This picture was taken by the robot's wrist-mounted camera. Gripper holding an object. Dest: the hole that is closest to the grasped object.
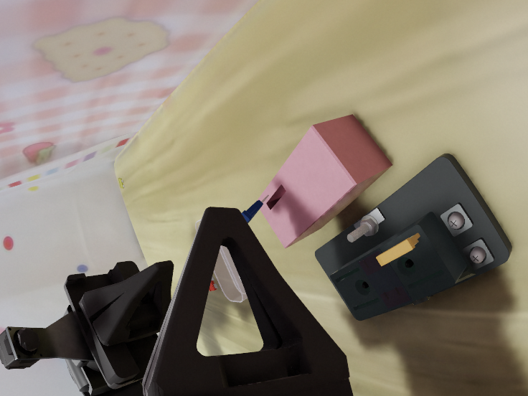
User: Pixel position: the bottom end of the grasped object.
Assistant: (263, 202)
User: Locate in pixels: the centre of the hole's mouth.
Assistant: (275, 197)
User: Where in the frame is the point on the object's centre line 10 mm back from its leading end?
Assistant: (250, 214)
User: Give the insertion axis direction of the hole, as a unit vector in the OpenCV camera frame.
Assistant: [0.78, -0.27, 0.57]
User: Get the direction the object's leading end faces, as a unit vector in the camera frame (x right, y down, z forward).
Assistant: [0.59, -0.50, 0.63]
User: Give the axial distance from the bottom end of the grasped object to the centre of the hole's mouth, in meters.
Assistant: 0.0081
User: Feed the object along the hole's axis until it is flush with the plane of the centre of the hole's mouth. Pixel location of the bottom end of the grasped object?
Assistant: (275, 196)
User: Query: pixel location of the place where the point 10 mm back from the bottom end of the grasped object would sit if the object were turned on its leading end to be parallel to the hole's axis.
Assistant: (246, 209)
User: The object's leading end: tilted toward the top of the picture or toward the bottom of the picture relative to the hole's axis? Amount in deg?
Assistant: 17° up
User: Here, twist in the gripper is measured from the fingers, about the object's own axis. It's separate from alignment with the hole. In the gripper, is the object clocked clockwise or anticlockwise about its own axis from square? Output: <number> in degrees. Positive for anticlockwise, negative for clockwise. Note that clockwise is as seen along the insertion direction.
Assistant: 1
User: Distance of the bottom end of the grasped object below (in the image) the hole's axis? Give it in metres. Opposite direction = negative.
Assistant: -0.0004
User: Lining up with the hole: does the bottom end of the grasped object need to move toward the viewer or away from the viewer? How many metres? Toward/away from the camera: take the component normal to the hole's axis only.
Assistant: 0.0005 m away
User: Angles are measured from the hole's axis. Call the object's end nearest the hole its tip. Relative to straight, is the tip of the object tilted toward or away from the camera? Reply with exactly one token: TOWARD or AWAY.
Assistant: AWAY
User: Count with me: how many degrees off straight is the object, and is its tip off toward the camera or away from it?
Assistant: 5 degrees, away from the camera.
